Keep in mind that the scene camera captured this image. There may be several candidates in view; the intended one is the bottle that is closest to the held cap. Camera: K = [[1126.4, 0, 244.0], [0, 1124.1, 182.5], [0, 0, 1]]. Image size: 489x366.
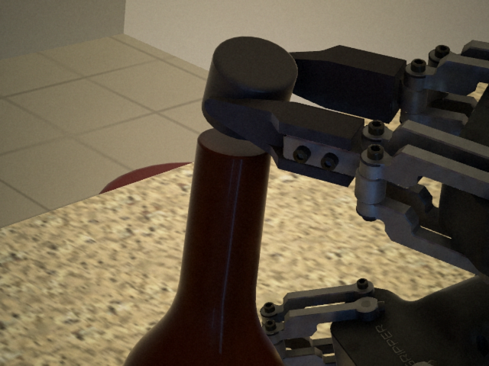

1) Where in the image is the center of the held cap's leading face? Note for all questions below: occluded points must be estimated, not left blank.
(242, 112)
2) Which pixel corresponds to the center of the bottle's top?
(235, 141)
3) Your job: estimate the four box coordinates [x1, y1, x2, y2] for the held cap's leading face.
[201, 84, 283, 140]
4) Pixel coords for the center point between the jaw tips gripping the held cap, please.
(224, 79)
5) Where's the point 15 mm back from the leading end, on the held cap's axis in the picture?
(251, 80)
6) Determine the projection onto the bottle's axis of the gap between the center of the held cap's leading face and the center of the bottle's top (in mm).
10.4
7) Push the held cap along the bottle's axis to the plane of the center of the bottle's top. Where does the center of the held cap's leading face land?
(239, 137)
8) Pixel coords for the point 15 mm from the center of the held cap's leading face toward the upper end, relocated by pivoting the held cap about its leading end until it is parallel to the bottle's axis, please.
(247, 74)
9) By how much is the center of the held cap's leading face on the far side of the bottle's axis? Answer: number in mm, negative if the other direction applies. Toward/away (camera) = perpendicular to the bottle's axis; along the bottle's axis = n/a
3.8
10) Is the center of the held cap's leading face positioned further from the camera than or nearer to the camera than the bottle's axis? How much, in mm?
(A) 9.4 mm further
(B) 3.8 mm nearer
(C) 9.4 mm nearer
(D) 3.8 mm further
D
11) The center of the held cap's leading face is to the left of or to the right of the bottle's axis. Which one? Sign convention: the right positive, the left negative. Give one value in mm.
1.5
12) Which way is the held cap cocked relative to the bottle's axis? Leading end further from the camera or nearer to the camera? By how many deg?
17.5° further
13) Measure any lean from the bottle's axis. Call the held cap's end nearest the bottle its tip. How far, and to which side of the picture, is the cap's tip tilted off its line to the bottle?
6.1° to the left
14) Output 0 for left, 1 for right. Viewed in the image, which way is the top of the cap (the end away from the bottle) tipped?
1
